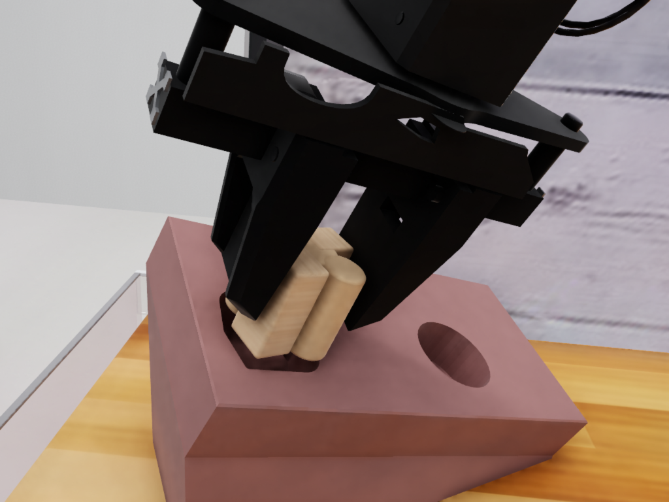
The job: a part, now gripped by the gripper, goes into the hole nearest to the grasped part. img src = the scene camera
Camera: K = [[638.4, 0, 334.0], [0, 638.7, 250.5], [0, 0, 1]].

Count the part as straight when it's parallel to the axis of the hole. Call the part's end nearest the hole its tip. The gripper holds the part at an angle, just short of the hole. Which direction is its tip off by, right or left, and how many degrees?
Right, 5 degrees
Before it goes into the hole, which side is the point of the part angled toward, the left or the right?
It's angled toward the right.
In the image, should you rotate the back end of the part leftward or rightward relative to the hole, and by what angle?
Rightward, 5°
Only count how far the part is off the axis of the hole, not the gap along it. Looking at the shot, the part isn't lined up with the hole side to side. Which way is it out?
Right
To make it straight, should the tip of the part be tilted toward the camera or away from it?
The tip should be tilted 4° away from the camera.
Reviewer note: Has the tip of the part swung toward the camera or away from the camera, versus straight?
The tip has swung 4° toward the camera.
